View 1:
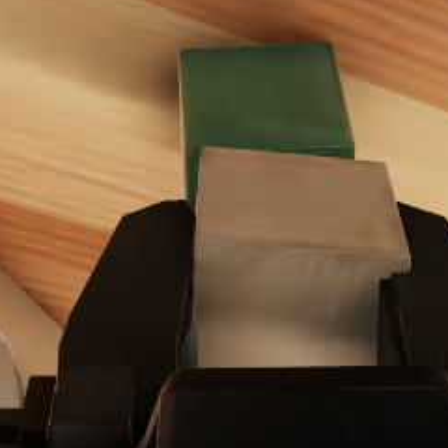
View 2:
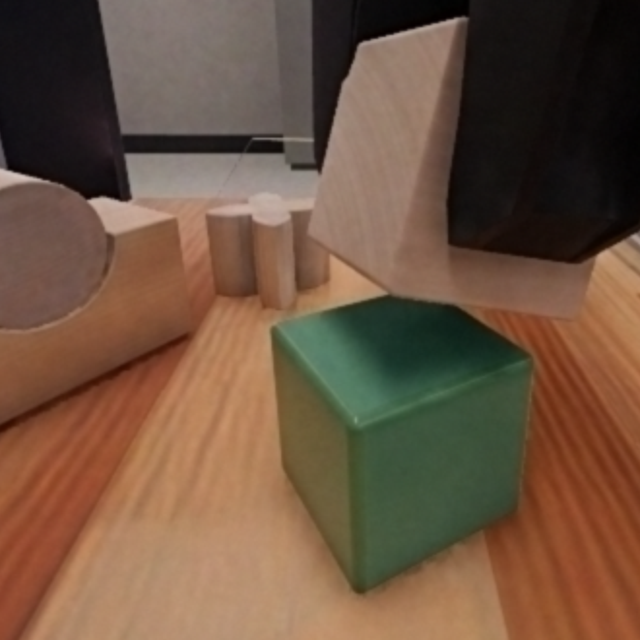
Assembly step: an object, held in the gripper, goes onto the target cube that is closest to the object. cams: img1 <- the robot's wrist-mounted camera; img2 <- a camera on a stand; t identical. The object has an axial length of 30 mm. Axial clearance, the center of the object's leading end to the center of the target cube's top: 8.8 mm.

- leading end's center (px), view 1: (283, 229)
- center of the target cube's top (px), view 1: (269, 210)
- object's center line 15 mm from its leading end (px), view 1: (287, 278)
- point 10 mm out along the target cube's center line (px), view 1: (274, 254)
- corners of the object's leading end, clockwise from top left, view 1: (201, 143), (386, 159), (360, 310), (187, 294)
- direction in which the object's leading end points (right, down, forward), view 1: [0.05, -0.42, 0.91]
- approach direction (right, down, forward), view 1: [-0.04, -0.69, 0.72]
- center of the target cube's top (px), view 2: (396, 337)
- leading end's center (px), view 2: (431, 278)
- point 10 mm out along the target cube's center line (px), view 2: (396, 274)
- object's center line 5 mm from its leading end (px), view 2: (440, 244)
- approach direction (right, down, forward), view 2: [-0.01, 0.93, 0.36]
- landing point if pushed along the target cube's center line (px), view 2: (430, 332)
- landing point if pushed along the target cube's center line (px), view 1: (277, 190)
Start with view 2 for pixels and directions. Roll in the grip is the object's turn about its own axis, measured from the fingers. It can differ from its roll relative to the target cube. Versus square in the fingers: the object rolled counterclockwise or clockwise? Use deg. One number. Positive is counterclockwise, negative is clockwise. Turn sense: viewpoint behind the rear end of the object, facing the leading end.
-7
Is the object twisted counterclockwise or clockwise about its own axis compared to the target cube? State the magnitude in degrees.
6° clockwise
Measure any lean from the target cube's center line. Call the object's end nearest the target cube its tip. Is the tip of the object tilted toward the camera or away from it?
toward
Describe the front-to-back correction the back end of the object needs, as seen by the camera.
Leaning toward the camera
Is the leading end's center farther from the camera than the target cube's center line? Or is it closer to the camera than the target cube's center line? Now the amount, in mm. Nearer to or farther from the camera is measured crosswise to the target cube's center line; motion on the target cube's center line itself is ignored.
2 mm farther
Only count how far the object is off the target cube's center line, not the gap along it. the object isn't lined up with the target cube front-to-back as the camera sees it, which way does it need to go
forward, toward the camera
